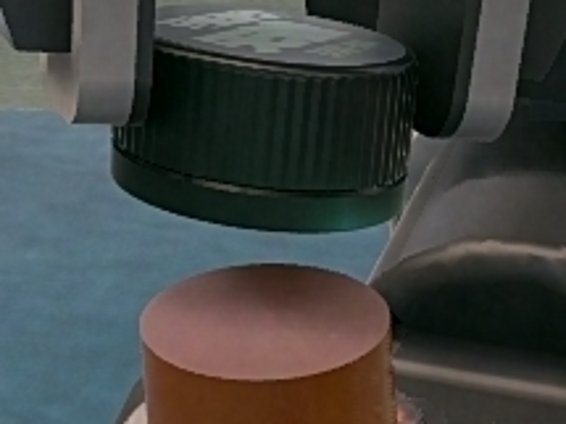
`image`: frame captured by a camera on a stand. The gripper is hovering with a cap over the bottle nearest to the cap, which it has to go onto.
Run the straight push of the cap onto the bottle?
Not yet. Tilt the cap's upper end 8° left and 6° closer to the camera, pivoting on its bottom. Shift the cap 14 mm closer to the camera. Then slide it straight on.
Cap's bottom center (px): (257, 187)
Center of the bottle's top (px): (265, 316)
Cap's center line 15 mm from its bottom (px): (273, 42)
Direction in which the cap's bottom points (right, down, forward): [-0.12, 0.90, 0.41]
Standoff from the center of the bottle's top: 8 mm
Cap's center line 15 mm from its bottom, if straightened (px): (252, 45)
